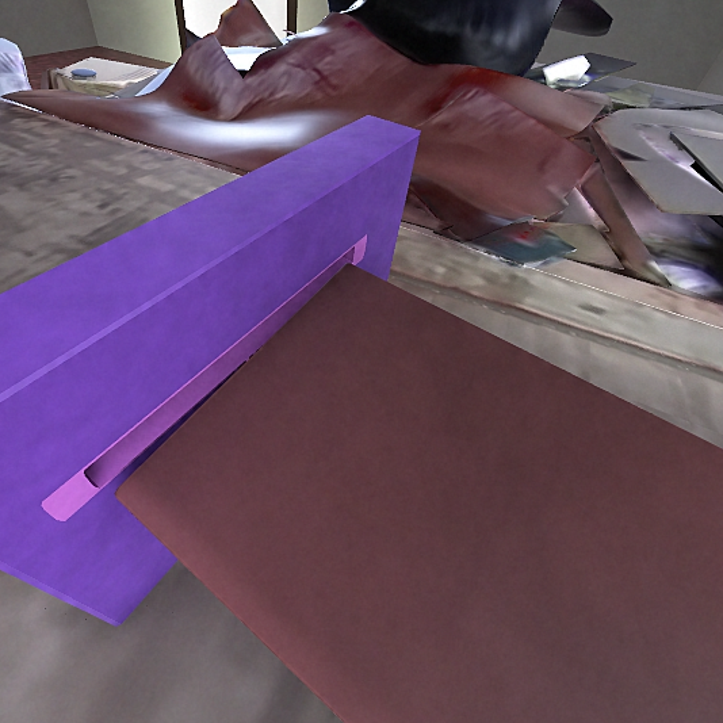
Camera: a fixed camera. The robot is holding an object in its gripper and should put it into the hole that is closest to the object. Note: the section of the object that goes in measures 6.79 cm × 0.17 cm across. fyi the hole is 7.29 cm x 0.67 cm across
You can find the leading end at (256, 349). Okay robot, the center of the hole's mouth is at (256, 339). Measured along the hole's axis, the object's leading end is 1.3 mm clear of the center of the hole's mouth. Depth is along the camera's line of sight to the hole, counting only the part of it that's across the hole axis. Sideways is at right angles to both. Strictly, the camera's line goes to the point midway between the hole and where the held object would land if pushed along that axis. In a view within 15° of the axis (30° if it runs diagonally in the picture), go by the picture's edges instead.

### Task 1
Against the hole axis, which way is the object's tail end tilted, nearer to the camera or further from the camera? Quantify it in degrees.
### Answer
further, 2°

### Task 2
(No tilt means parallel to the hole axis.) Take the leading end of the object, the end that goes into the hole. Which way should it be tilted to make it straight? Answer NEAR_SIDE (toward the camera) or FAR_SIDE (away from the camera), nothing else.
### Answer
FAR_SIDE

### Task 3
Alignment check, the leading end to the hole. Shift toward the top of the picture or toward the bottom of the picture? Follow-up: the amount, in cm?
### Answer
up, 0.17 cm

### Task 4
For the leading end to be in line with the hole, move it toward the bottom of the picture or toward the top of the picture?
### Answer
up

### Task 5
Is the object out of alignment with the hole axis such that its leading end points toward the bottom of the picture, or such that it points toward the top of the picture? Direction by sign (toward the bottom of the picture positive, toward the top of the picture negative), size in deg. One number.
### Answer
0

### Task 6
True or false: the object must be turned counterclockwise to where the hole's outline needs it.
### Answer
False

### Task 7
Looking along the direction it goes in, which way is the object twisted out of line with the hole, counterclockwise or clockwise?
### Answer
It's twisted 2° counterclockwise out of line.

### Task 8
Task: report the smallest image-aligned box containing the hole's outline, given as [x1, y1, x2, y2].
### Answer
[81, 245, 355, 490]

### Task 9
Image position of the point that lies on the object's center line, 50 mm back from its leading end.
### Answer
(495, 505)

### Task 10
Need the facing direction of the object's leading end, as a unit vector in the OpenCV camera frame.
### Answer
[-0.81, -0.46, 0.35]

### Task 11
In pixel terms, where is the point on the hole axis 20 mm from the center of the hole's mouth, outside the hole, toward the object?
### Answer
(336, 390)

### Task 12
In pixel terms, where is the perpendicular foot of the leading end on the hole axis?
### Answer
(261, 342)

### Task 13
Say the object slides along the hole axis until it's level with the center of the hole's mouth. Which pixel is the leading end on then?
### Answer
(252, 346)
